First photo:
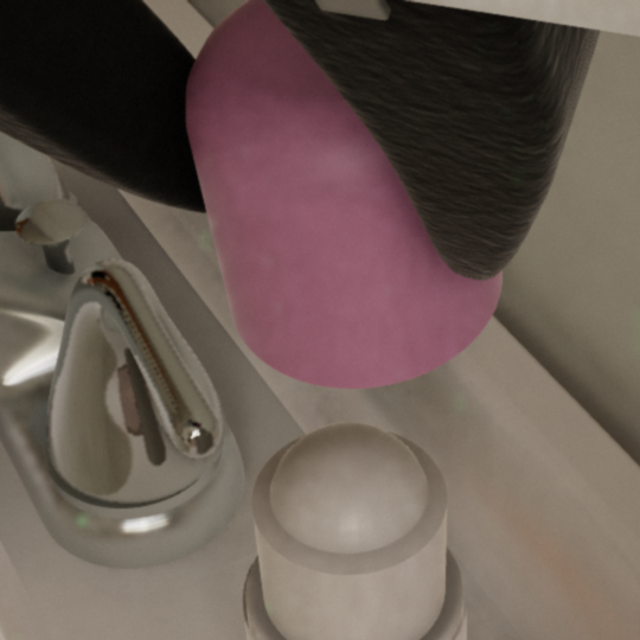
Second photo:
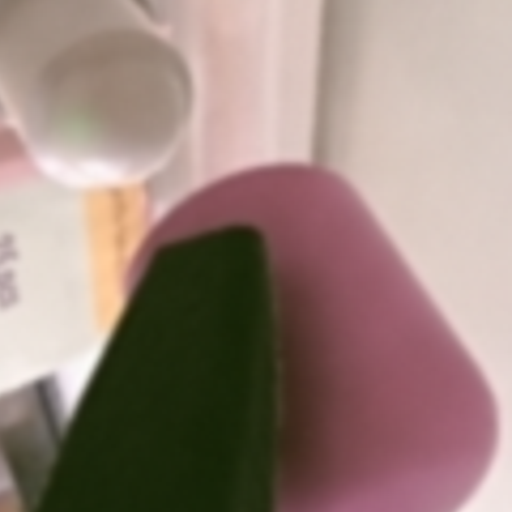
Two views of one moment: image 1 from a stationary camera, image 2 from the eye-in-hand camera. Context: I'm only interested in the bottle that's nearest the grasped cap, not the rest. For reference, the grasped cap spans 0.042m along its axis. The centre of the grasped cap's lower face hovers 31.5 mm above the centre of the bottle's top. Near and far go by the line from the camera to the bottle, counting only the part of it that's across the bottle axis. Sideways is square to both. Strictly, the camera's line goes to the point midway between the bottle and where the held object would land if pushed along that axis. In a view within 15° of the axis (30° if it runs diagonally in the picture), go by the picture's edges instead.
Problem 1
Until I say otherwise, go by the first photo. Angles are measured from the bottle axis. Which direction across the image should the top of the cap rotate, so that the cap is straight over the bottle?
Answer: Right
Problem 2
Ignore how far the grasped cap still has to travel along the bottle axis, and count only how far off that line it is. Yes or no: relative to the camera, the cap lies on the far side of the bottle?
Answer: Yes
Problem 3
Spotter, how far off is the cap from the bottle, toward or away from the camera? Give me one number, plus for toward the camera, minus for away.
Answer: -1 mm
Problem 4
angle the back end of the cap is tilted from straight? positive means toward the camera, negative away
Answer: +5°
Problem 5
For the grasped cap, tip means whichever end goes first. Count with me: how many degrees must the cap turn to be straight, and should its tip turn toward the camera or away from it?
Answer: 5 degrees, toward the camera.
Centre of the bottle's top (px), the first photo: [346, 448]
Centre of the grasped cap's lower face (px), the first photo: [364, 284]
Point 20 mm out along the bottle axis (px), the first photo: [341, 352]
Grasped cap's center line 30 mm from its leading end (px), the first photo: [338, 112]
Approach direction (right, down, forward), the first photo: [0.09, 0.67, 0.74]
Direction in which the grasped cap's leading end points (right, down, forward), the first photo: [0.18, 0.60, 0.78]
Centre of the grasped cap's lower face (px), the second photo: [250, 268]
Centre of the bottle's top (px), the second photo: [138, 150]
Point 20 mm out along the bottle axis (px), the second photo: [191, 224]
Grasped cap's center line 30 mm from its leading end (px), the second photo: [342, 440]
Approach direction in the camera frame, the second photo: [-0.47, -0.65, 0.60]
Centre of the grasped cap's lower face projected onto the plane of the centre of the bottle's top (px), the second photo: [160, 147]
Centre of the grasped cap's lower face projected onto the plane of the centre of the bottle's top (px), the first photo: [369, 441]
